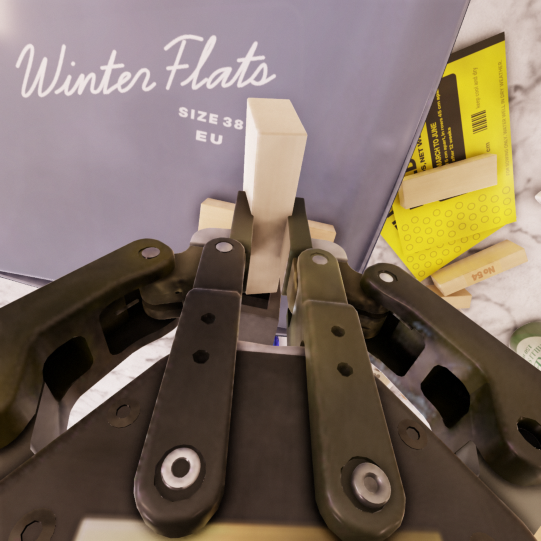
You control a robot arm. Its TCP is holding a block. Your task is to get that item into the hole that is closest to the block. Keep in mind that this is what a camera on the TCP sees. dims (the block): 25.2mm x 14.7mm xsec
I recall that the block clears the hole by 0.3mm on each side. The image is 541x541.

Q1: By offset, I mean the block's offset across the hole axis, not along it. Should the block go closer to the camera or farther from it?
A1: Closer

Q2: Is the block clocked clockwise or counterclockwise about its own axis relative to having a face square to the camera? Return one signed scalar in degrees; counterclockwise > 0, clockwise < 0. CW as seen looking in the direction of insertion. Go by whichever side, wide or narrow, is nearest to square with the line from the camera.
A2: 13

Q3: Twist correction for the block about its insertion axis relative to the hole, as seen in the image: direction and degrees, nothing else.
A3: clockwise 17°

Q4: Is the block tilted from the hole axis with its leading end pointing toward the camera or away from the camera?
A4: Away

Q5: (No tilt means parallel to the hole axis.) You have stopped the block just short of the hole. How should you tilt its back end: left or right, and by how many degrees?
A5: Right, 3°

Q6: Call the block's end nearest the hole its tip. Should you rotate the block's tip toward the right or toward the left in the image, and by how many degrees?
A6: Toward the left, 3°

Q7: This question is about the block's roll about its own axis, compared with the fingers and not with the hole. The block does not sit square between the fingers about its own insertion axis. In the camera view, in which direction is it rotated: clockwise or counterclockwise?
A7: Counterclockwise
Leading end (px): (257, 273)
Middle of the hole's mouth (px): (254, 292)
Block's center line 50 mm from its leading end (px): (267, 185)
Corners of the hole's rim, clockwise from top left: (243, 277), (272, 283), (268, 309), (234, 302)
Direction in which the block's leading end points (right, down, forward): [-0.10, 0.66, 0.75]
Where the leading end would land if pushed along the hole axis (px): (255, 286)
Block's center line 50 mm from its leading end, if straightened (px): (278, 168)
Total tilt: 23°
